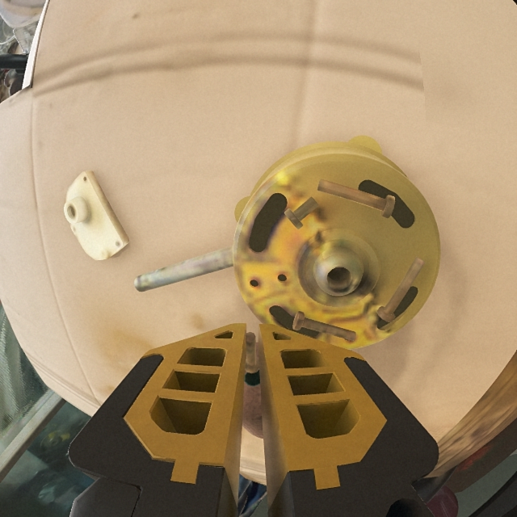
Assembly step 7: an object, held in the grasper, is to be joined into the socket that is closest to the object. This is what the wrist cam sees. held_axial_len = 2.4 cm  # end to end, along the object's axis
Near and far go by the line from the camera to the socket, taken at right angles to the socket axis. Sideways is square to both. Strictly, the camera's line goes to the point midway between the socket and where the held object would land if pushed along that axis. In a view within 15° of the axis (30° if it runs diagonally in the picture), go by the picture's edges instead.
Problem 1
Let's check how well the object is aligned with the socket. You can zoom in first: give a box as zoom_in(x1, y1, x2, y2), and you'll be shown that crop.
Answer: zoom_in(190, 300, 290, 400)
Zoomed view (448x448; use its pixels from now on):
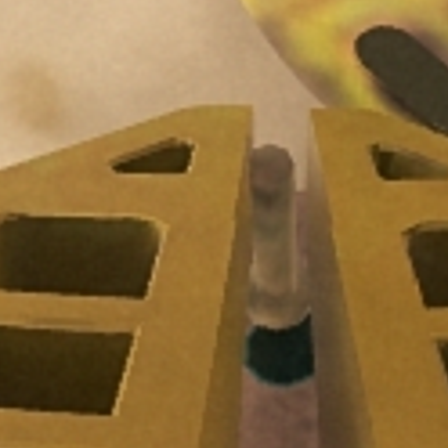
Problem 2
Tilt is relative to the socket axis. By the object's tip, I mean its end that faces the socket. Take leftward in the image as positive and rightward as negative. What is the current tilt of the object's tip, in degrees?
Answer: 11°
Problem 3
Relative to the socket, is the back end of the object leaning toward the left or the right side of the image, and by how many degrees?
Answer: Toward the right side, 11 degrees
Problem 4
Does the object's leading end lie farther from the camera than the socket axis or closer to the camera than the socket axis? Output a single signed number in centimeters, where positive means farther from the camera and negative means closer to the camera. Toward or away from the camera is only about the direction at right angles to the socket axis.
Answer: 0.23
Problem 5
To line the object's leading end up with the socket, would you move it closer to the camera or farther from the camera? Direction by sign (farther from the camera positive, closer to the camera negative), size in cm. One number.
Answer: -0.23
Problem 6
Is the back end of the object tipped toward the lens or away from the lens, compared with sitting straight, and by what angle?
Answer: Toward the lens, 11°
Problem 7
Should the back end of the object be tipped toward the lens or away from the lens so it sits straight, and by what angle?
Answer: Away from the lens, 11°
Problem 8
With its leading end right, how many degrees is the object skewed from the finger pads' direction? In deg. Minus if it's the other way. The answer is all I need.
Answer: 2
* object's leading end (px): (277, 297)
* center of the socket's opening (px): (287, 346)
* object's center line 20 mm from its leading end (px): (271, 188)
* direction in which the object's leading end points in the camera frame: [0.00, 0.75, 0.66]
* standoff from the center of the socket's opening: 0.48 cm
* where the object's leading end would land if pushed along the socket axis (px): (291, 321)
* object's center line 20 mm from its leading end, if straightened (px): (208, 176)
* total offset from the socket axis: 0.27 cm
